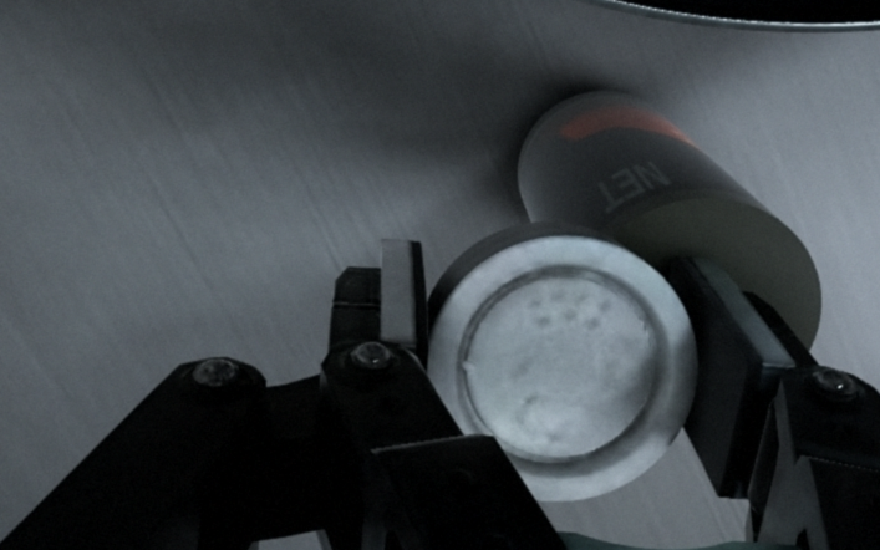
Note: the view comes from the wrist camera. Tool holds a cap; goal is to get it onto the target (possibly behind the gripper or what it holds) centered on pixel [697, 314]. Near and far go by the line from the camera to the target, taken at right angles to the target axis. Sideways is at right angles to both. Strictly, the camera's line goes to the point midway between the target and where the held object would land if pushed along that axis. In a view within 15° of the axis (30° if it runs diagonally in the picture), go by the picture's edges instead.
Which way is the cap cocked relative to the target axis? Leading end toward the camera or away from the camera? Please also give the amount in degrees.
away, 6°

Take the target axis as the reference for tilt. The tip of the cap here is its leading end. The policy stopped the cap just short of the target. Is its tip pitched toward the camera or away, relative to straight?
Its tip is pitched away from the camera.

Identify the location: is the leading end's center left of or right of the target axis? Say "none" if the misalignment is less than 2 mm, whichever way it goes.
left

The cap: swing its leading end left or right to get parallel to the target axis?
right

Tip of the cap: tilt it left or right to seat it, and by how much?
Right by 7°
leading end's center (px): (544, 346)
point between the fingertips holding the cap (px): (536, 293)
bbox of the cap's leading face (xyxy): [418, 222, 670, 466]
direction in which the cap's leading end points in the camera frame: [-0.05, -0.14, 0.99]
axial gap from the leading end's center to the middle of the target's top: 8.0 mm
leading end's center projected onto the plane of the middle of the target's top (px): (538, 325)
